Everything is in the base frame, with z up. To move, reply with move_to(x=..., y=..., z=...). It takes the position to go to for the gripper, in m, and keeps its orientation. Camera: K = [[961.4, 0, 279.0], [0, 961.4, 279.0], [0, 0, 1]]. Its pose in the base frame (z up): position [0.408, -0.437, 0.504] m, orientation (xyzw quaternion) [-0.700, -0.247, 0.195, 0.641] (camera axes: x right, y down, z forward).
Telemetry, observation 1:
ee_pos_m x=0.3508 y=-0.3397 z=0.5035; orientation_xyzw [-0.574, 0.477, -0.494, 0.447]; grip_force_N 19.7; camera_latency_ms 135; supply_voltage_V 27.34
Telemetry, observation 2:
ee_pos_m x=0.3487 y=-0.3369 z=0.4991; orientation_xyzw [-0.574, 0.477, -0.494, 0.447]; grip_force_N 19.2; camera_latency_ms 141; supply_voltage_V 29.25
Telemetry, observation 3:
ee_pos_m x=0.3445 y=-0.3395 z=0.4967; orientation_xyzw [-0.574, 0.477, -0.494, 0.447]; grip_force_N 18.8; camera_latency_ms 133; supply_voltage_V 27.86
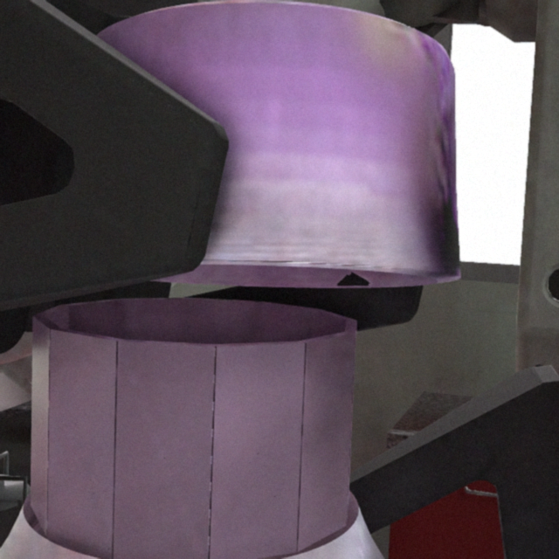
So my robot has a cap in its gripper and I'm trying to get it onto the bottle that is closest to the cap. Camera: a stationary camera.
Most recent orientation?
[-0.574, 0.477, -0.494, 0.447]
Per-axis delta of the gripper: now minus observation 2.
x=-0.0042 y=-0.0026 z=-0.0024
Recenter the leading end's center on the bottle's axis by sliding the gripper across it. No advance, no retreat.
move_to(x=0.3346, y=-0.3402, z=0.4967)
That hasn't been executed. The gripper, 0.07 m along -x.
move_to(x=0.2745, y=-0.3395, z=0.4967)
